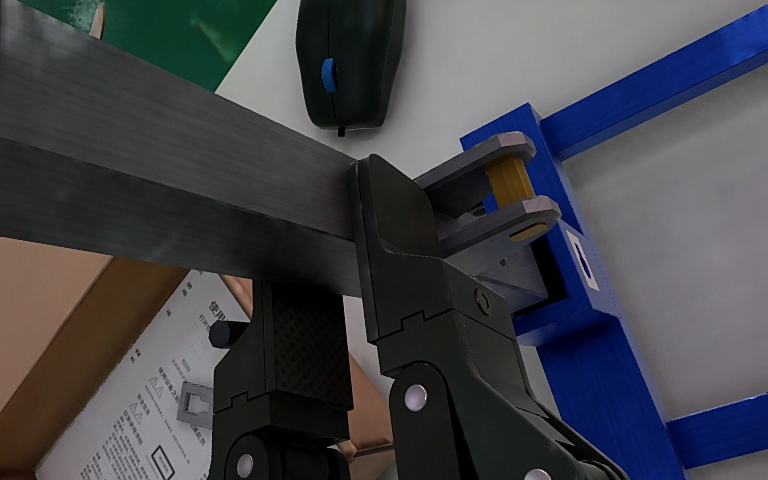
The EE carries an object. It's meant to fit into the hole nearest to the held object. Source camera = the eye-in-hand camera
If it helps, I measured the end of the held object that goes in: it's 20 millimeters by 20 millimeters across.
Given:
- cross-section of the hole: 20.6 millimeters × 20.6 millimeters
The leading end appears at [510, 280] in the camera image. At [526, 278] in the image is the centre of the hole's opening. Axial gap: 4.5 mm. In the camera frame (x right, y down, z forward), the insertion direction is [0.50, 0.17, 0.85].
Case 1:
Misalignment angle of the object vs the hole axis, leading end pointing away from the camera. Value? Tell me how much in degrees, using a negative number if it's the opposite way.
-4

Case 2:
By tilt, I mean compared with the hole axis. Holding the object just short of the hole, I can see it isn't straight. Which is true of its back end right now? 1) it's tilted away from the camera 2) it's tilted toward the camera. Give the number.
1

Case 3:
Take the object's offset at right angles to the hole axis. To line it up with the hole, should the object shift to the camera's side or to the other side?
the camera's side

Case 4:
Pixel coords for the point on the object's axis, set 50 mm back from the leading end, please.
[433, 256]

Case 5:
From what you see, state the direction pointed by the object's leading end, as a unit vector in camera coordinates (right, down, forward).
[0.55, 0.17, 0.82]

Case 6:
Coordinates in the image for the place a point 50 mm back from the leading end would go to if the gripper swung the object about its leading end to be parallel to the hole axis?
[444, 257]

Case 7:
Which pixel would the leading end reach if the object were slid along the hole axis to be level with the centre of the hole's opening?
[515, 282]
